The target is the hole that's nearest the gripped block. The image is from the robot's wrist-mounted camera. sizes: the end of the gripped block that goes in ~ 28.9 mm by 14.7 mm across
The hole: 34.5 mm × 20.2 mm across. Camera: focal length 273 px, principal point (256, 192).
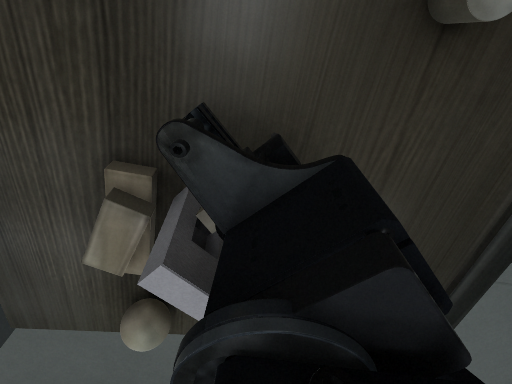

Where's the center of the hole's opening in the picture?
(208, 231)
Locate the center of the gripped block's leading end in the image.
(210, 213)
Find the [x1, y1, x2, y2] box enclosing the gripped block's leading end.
[194, 196, 222, 234]
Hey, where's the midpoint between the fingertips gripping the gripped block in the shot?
(271, 172)
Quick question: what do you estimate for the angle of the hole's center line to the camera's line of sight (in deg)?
59 deg
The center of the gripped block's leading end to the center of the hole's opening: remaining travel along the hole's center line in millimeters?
8.9 mm
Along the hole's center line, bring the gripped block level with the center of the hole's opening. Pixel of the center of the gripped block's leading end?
(200, 222)
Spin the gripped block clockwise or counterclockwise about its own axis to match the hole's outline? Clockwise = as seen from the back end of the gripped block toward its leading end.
counterclockwise
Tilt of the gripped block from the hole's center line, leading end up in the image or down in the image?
up
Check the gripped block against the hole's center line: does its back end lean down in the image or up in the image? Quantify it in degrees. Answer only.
down, 4 deg
